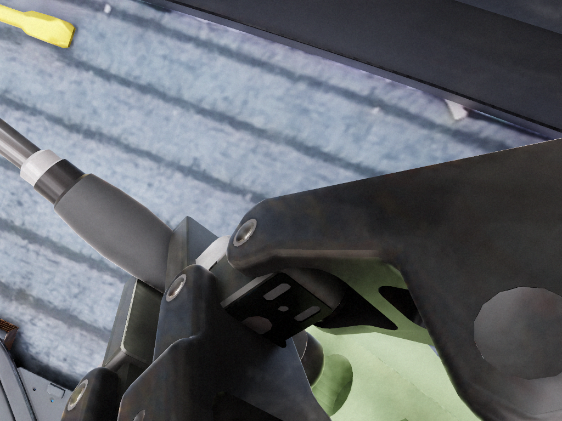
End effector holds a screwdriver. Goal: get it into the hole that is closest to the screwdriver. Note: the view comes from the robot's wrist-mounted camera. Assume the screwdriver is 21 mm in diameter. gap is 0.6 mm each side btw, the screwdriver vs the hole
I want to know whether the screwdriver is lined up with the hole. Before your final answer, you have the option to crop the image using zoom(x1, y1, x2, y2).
zoom(250, 291, 380, 421)
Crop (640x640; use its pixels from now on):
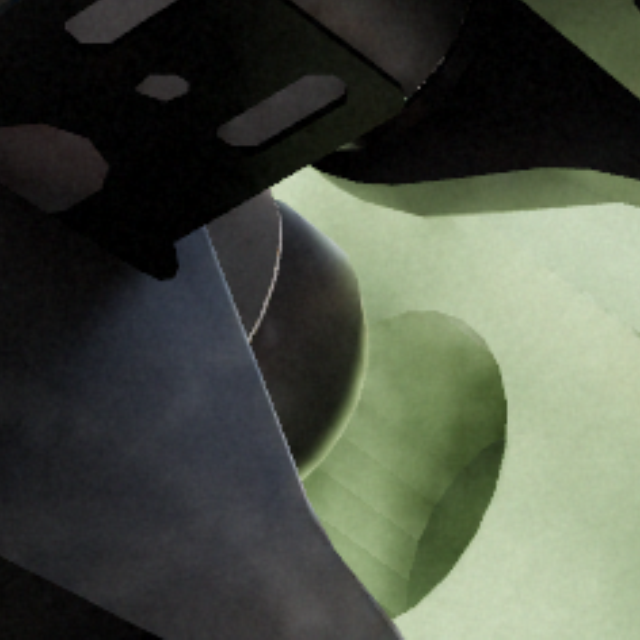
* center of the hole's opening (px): x=377, y=462
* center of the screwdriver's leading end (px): x=302, y=402
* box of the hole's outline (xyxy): [258, 310, 507, 635]
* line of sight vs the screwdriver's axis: 55.3 degrees
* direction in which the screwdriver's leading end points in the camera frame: [0.71, 0.65, 0.27]
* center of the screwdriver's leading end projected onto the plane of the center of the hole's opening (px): x=320, y=416
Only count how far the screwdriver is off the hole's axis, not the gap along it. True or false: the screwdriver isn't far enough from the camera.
False
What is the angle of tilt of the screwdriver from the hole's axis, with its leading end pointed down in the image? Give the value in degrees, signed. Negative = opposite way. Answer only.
0.2
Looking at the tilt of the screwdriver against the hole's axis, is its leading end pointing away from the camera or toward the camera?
toward
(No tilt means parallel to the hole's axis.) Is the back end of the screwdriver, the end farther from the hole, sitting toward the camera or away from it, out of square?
Away from it
